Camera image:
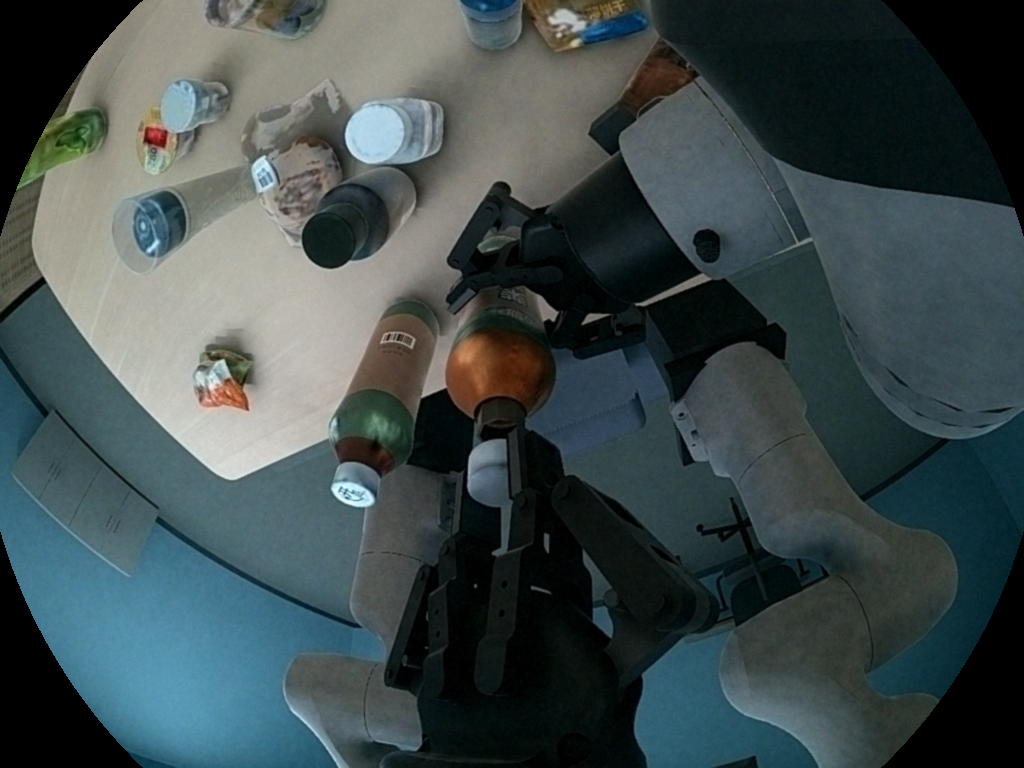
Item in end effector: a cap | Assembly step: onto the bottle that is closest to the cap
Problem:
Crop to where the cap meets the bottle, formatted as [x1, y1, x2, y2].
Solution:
[440, 370, 580, 510]
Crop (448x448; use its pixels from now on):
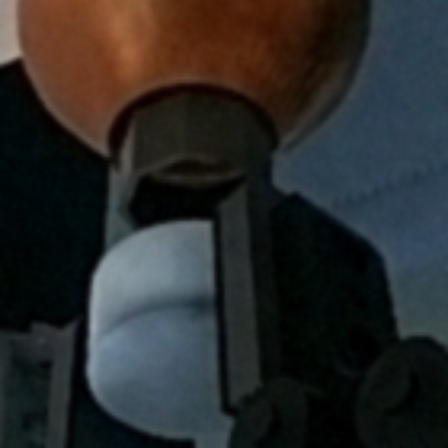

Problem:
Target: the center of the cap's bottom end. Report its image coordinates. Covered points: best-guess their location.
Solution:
(193, 288)

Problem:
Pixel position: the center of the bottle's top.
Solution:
(195, 207)

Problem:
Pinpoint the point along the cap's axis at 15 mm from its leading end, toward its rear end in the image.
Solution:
(196, 369)

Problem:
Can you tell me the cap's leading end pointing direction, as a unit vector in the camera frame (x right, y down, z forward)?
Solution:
[-0.05, -0.59, 0.81]

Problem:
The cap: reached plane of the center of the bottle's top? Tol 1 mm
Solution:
No

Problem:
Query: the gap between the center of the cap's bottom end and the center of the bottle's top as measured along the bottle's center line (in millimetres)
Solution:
16.1 mm

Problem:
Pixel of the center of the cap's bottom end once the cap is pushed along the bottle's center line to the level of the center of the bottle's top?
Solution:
(194, 206)

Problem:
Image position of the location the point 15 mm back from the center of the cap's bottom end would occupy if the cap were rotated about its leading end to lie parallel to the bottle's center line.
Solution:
(193, 374)

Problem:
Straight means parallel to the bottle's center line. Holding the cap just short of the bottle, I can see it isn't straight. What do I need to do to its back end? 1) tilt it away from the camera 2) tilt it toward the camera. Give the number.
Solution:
1

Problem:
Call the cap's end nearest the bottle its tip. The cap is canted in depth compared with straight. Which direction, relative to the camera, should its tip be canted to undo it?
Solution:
Toward the camera
